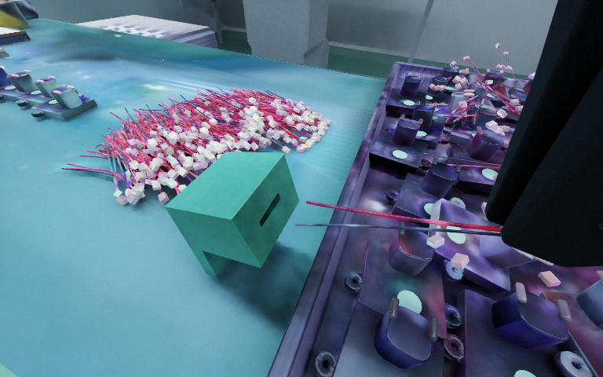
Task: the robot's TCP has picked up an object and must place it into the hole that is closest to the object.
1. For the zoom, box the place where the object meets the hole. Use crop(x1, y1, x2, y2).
crop(230, 80, 480, 330)
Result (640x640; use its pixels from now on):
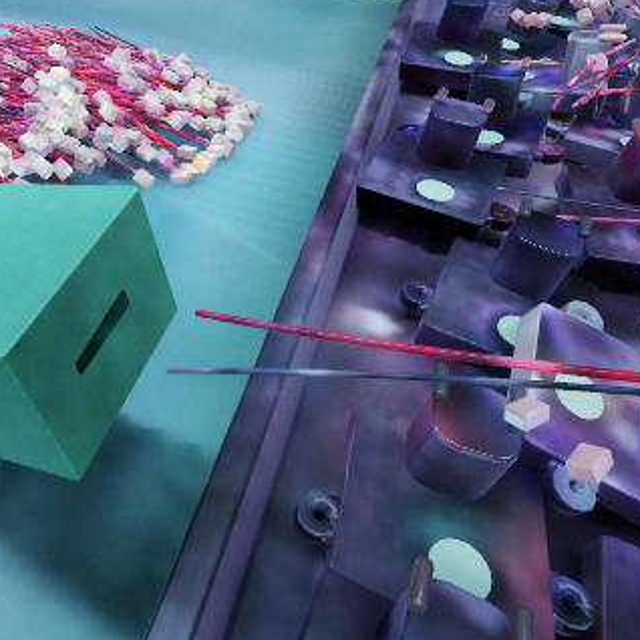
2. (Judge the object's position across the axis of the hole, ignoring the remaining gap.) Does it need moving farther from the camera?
No.
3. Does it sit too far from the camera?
Yes.
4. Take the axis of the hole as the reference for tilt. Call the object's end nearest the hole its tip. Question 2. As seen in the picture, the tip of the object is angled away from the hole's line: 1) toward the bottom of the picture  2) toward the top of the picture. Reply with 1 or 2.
1
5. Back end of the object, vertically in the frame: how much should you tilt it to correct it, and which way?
2°, down
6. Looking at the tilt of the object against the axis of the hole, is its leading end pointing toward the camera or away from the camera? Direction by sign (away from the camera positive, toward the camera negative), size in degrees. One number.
+2
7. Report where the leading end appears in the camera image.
(182, 339)
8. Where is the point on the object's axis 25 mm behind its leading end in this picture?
(358, 358)
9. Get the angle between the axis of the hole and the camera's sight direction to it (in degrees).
57
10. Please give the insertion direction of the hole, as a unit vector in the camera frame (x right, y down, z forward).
[-0.89, -0.09, 0.44]
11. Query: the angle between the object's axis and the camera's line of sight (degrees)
62
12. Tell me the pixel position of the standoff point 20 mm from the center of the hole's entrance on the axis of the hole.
(235, 350)
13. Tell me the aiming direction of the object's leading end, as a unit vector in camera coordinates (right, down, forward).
[-0.88, -0.04, 0.47]
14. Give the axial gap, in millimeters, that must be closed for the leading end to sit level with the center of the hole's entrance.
9.1 mm
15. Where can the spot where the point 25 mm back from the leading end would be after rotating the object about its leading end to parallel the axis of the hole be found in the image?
(358, 366)
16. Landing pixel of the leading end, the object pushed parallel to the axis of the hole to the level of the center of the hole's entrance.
(128, 331)
